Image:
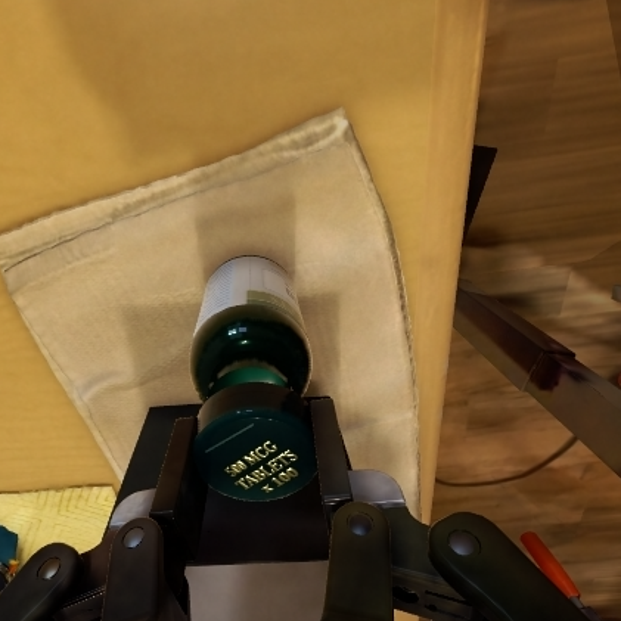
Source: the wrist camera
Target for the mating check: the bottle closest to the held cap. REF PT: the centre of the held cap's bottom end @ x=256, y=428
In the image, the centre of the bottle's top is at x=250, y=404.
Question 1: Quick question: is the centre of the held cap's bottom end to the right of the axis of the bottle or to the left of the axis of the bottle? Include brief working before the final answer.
Leading end at x=256, y=428, bottle at x=250, y=404
Gap along the axis ≈ 8.0 mm
Pushed straight on, it lands at x=255, y=413
Its miss has a component of 5.1 px right
Scale that way ≈ 2.87 px/mm
Offset = 5.1 / 2.87 = 1.8 mm
Final answer: right
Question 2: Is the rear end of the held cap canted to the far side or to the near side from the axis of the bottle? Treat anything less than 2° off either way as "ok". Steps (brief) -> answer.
Leading end at x=256, y=428
10 mm back along its center line: x=256, y=451
If it were straight, that would be at x=256, y=449
The difference has a component of 1.7 px to the far side
At about 2.44 px/mm, that's 1.7 / 2.44 = 0.7 mm
Its rear end leans asin(0.7 / 10) = 4° that way, so its leading end points to the near side
Final answer: far side
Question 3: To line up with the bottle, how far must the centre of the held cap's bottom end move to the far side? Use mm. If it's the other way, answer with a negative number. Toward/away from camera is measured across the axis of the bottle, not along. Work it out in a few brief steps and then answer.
Leading end at x=256, y=428, bottle at x=250, y=404
Gap along the axis ≈ 8.0 mm
Pushed straight on, it lands at x=255, y=413
Its miss has a component of 8.2 px to the far side
Scale that way ≈ 2.31 px/mm
Offset = 8.2 / 2.31 = 3.5 mm
Final answer: -3.5
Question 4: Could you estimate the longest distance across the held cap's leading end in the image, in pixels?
120 px
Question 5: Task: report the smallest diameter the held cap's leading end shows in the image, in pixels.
88 px
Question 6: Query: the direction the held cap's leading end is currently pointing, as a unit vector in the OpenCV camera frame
[0.02, -0.51, 0.86]
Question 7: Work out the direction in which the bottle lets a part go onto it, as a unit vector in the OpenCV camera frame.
[0.02, -0.45, 0.89]
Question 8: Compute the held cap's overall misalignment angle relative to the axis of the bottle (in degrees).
4°
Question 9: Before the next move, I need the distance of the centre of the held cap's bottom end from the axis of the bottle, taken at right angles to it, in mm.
4.0 mm
